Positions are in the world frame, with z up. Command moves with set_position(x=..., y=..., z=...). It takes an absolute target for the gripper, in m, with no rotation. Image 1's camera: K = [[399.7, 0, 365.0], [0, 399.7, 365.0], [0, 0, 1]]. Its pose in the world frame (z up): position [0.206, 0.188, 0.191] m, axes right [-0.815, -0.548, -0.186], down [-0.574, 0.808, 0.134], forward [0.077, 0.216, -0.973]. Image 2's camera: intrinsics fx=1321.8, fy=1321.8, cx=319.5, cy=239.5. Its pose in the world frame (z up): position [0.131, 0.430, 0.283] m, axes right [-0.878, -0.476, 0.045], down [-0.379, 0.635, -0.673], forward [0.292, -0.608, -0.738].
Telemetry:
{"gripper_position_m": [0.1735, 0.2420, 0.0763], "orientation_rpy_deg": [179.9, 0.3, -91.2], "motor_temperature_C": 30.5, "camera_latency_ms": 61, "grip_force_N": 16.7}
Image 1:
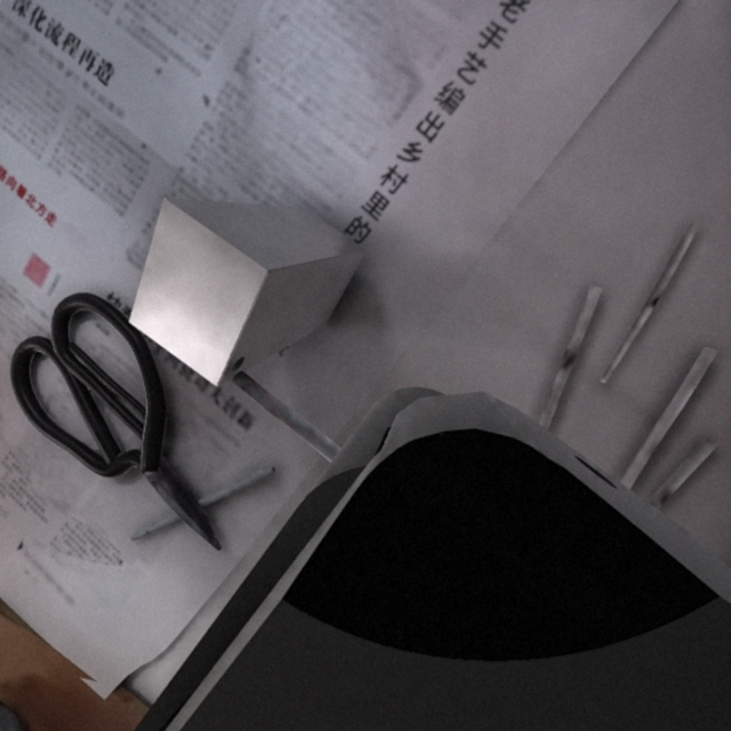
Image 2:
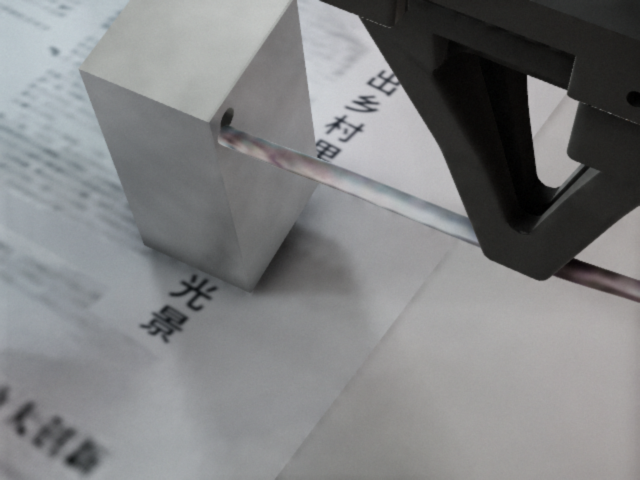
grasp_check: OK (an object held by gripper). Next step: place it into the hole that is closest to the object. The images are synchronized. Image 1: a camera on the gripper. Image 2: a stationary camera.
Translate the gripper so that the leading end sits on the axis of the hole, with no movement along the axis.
set_position(x=0.1735, y=0.2380, z=0.0773)
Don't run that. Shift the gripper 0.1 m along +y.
set_position(x=0.1735, y=0.3420, z=0.0763)
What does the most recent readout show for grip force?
16.7 N
